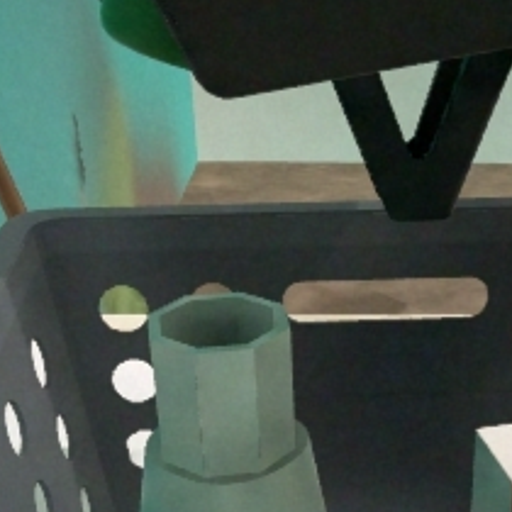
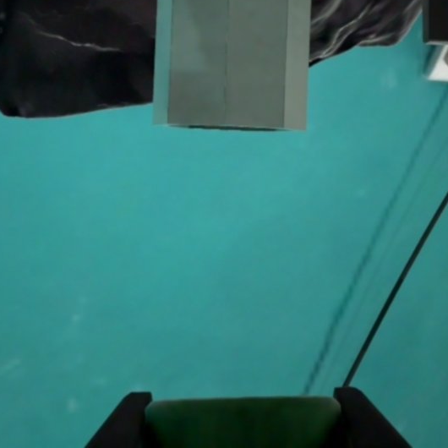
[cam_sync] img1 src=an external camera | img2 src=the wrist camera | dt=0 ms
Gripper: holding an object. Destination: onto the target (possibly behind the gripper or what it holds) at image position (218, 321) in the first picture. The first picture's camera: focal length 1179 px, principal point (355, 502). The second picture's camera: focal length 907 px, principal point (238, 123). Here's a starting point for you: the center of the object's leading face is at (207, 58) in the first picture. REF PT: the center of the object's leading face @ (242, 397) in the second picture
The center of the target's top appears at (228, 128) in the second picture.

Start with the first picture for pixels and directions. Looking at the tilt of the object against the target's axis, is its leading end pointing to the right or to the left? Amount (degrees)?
15 degrees left
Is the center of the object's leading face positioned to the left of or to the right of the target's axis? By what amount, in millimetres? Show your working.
Leading end at (207, 58), target at (218, 321)
Gap along the axis ≈ 31.2 mm
Pushed straight on, it lands at (227, 329)
Its miss has a component of 8.8 px to the right
Scale that way ≈ 8.33 px/mm
Offset = 8.8 / 8.33 = 1.1 mm
=> 1.1 mm right
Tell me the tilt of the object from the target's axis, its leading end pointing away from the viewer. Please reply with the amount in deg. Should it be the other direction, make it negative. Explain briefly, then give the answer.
If it were straight, the object would be seen about 78° from end-on
It's seen about 81° from end-on
Its tail end leans 81 - 78 = 3° away from the viewer, so its leading end points toward the viewer
=> -3
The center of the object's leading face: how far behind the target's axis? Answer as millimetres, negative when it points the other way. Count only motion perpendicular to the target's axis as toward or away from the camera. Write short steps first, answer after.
The first picture: leading end at (207, 58), target at (218, 321)
The second picture: leading end at (242, 397), target at (228, 128)
Let g be the gap along the axis, d the offset away from the first picture's camera, and s the offset to the right in the first picture
s ≈ 1.1 mm
In the first picture it looks 27.4 mm out along the axis: 0.91 g + 0.41 d = 27.4
In the second picture it looks 2.8 mm across the axis (right is positive): -0.93 d + 0.37 s = 2.8
Solving: g = 31.3 mm, d = -2.6 mm
=> -2.6
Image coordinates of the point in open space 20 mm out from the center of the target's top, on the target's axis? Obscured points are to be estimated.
(205, 157)
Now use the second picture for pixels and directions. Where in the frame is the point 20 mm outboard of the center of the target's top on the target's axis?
(222, 299)
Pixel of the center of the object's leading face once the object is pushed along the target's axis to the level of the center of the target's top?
(252, 129)
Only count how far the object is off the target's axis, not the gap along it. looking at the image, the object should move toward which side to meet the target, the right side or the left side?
the left side
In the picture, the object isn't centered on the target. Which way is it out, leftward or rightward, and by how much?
Rightward, 2.8 mm
